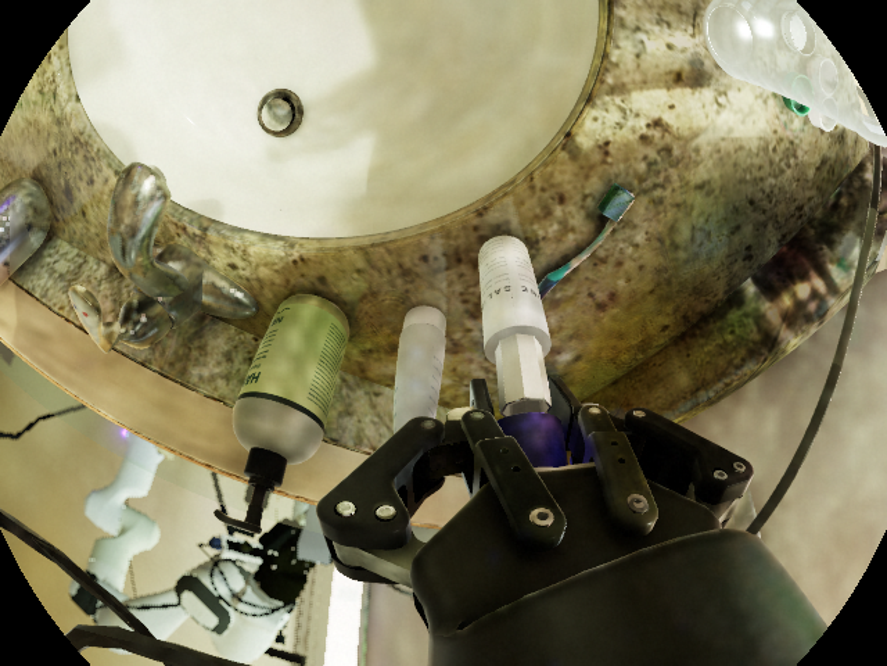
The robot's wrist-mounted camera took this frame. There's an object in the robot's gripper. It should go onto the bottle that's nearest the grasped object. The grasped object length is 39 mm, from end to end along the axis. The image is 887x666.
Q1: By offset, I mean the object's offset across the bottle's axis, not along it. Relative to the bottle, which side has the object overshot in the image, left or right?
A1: Left
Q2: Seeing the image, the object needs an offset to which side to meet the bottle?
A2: The right
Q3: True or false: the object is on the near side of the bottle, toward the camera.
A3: False
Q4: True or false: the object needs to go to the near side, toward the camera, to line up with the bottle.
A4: True
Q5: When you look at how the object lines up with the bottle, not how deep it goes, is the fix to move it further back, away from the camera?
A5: No
